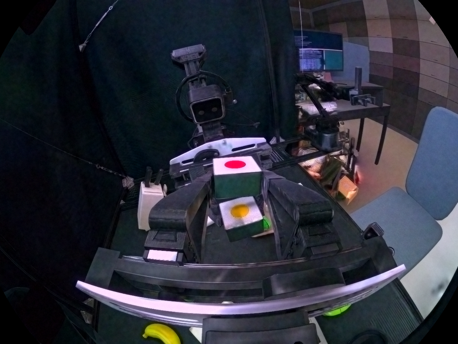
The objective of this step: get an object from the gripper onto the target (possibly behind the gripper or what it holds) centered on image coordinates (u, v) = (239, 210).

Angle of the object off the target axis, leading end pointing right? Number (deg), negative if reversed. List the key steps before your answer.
Leading end at (235, 186)
20 mm back along its center line: (235, 166)
If it were straight, that would be at (232, 168)
The difference has a component of 3.5 px right
At about 1.18 px/mm, that's 3.5 / 1.18 = 3.0 mm
Its top leans asin(3.0 / 20) = 9° that way, so its leading end points left
So: -9
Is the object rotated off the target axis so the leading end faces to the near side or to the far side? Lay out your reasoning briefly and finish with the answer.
If it were straight, the object would be seen about 51° from end-on
It's seen about 61° from end-on
Its top leans 61 - 51 = 10° to the far side, so its leading end points to the near side
So: near side
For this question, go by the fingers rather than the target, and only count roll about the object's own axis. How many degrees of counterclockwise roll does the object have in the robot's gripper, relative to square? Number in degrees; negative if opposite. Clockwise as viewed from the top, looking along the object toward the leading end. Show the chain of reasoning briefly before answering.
Across its leading end, its midline runs from (214, 188) to (255, 184)
Square in the fingers, that would run from (214, 187) to (256, 186)
So it's rolled about 7° counterclockwise
So: 7
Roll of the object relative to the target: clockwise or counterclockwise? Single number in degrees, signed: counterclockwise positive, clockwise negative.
-5
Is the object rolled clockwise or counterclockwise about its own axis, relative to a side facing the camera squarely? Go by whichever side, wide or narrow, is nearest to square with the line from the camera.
counterclockwise
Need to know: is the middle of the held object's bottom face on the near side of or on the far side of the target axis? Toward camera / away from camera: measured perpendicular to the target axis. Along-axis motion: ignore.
far side
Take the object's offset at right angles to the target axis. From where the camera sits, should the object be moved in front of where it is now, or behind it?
in front
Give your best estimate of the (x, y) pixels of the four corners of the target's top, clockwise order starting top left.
(218, 202), (252, 193), (264, 218), (224, 230)
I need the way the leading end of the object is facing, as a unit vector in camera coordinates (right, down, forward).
[0.03, 0.91, 0.41]
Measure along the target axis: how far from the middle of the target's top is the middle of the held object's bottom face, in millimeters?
27.7 mm
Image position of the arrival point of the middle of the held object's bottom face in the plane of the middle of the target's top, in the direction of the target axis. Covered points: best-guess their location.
(239, 207)
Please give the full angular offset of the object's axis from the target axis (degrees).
13
